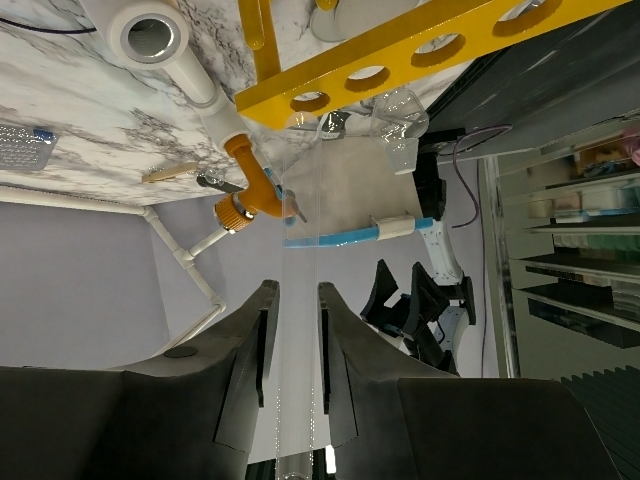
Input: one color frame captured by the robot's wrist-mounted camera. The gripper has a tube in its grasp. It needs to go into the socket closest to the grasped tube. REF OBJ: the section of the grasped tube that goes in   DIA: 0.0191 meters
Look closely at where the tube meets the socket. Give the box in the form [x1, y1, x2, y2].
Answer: [170, 40, 380, 250]
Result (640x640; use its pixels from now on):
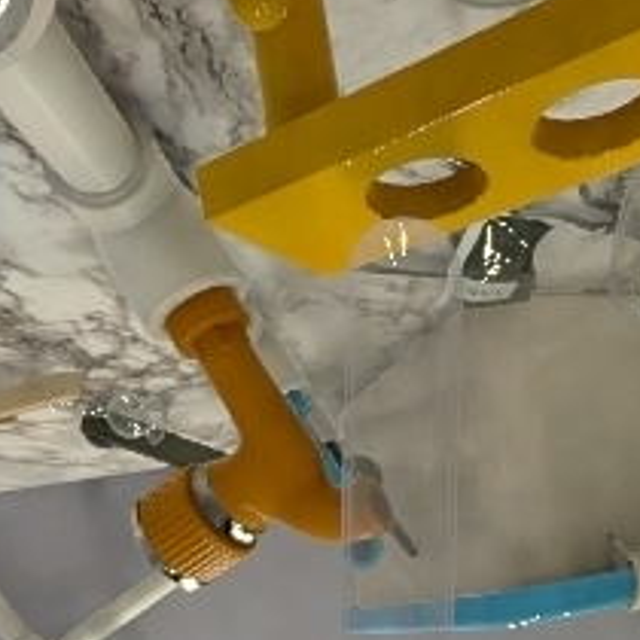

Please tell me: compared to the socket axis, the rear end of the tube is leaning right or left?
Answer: Left

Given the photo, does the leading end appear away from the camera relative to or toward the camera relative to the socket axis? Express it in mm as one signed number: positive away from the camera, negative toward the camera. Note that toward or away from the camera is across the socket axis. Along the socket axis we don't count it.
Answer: -7.0

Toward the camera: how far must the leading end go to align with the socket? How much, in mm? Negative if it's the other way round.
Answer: -7.0

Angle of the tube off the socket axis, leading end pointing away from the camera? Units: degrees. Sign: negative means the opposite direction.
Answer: 0
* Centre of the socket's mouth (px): [427, 192]
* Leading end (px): [407, 222]
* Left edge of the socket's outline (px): [365, 202]
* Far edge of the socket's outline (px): [430, 218]
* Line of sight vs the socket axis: 65°
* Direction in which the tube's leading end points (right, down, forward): [0.03, -1.00, -0.03]
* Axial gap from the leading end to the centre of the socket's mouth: 7.7 mm
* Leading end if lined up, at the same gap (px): [434, 235]
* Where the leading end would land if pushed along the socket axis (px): [399, 177]
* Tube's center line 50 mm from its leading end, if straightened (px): [454, 514]
